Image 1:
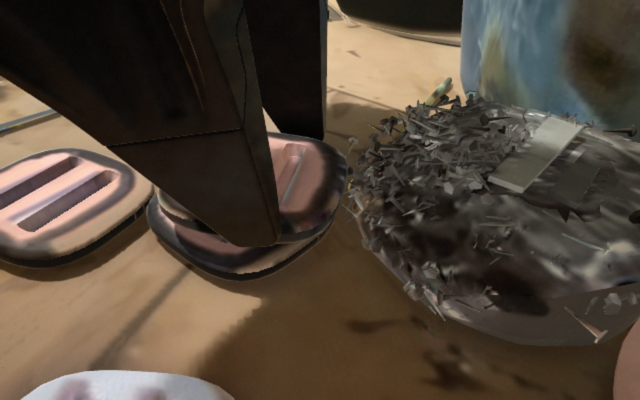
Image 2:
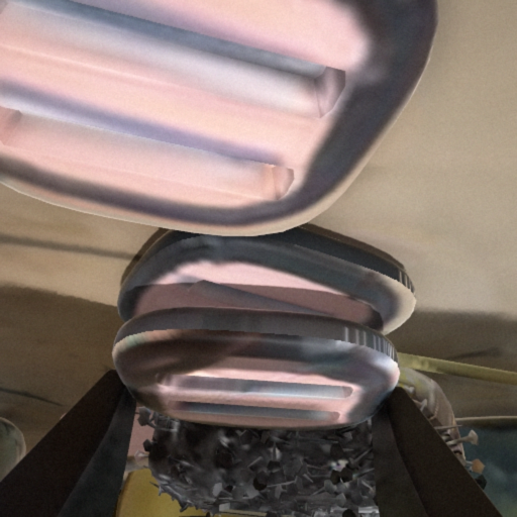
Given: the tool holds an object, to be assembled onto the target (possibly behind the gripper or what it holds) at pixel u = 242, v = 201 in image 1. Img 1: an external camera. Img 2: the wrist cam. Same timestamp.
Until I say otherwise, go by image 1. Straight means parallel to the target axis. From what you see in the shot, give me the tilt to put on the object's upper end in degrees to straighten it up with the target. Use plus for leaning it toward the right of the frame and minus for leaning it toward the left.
2°
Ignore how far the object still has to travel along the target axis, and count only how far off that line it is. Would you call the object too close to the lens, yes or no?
Yes
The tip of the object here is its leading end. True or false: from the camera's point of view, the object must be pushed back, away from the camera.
True
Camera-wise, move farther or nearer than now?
Farther
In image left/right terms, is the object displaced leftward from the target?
No
